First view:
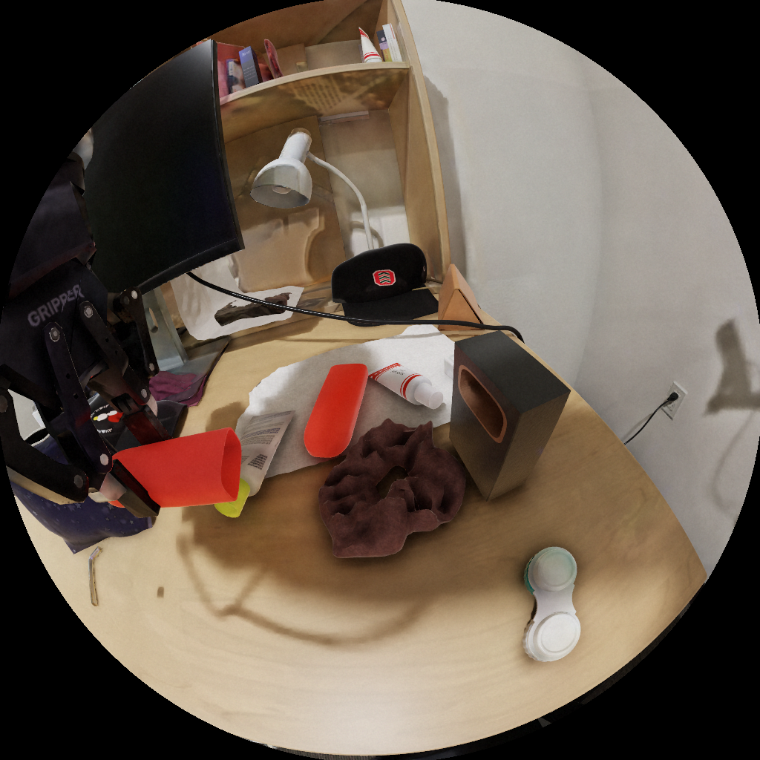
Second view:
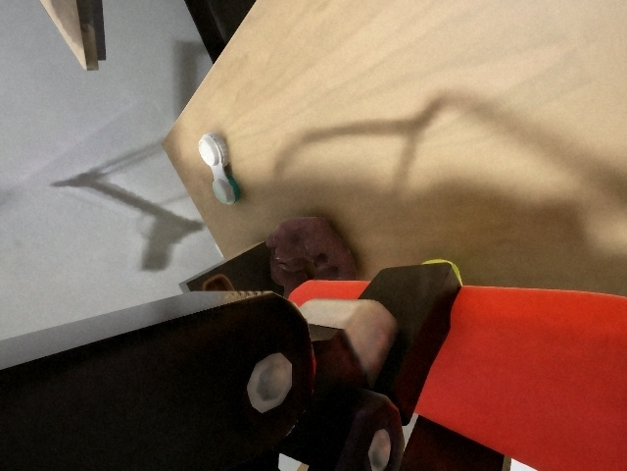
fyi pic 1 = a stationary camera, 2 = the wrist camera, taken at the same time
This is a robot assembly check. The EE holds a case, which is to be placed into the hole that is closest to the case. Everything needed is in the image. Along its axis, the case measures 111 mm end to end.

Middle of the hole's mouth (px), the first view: (479, 402)
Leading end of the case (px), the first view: (231, 462)
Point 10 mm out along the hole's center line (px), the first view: (463, 407)
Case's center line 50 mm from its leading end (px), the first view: (162, 473)
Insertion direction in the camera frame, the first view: [0.95, -0.27, 0.13]
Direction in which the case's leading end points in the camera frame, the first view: [0.96, -0.21, 0.18]
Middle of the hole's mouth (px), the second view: (224, 300)
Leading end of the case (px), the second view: (317, 323)
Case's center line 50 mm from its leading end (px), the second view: (410, 347)
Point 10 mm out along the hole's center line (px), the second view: (228, 301)
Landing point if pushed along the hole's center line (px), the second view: (222, 307)
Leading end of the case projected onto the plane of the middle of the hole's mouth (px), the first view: (476, 391)
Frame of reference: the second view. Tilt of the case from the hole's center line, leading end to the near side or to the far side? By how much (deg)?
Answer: Far side, 3 degrees
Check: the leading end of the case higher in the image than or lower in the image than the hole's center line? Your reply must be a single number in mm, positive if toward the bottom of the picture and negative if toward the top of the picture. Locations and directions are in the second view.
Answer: 6
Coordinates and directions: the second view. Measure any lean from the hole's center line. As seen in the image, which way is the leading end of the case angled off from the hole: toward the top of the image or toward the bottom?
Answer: top
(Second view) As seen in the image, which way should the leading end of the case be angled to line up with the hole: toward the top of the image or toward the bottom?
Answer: bottom
